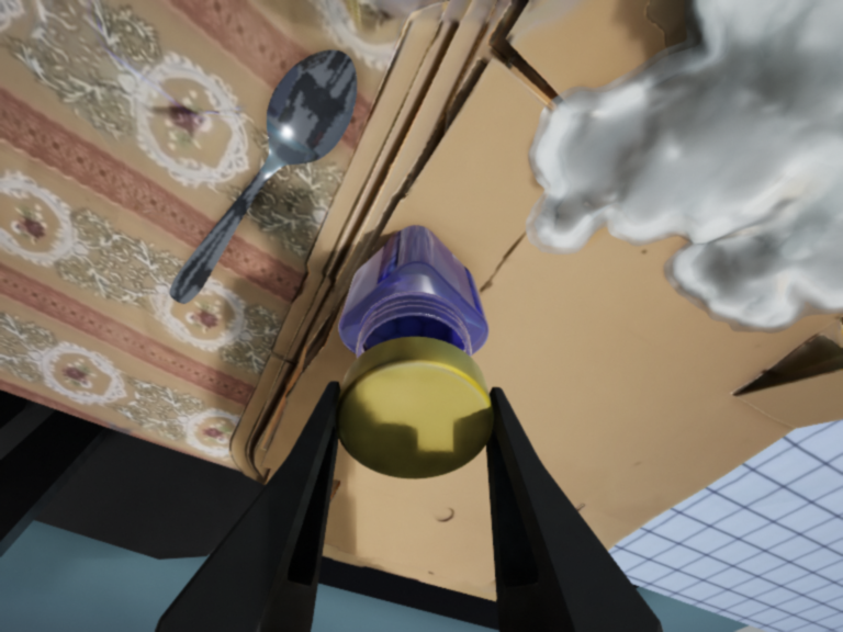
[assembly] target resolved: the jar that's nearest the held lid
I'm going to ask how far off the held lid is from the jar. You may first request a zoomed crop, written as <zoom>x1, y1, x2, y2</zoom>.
<zoom>290, 240, 560, 510</zoom>
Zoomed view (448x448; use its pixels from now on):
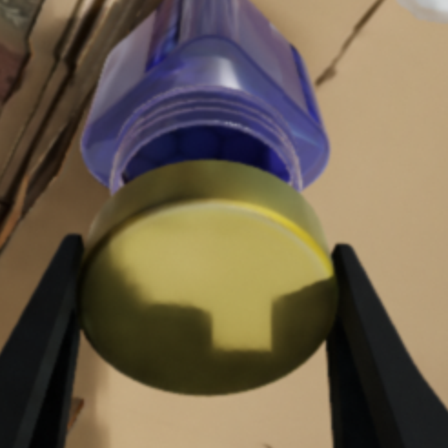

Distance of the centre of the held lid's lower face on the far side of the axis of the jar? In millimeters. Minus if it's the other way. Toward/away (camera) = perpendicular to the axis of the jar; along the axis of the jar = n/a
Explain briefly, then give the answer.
Leading end at [207, 261], jar at [205, 200]
Gap along the axis ≈ 25.8 mm
Pushed straight on, it lands at [207, 194]
Its miss has a component of 6.2 px to the near side
Scale that way ≈ 2.9 px/mm
Offset = 6.2 / 2.9 = 2.1 mm
Final answer: -2.1

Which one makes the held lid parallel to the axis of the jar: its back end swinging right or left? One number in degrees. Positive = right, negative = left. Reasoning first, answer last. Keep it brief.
Leading end at [207, 261]
10 mm back along its center line: [207, 291]
If it were straight, that would be at [207, 293]
The difference has a component of 0.0 px right
At about 4.48 px/mm, that's 0.0 / 4.48 = 0.0 mm
Its back end leans asin(0.0 / 10) = 0° that way
Final answer: 0

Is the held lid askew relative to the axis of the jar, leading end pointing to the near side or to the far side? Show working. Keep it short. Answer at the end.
If it were straight, the held lid would be seen about 44° from end-on
It's seen about 41° from end-on
Its back end leans 44 - 41 = 3° to the near side, so its leading end points to the far side
Final answer: Far side

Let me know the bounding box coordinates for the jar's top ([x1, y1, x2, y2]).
[111, 119, 299, 269]

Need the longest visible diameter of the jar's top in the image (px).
189

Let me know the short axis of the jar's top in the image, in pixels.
149

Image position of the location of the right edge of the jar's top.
[300, 200]

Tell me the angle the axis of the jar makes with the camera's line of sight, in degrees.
38

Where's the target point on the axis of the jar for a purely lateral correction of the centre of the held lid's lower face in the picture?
[205, 268]
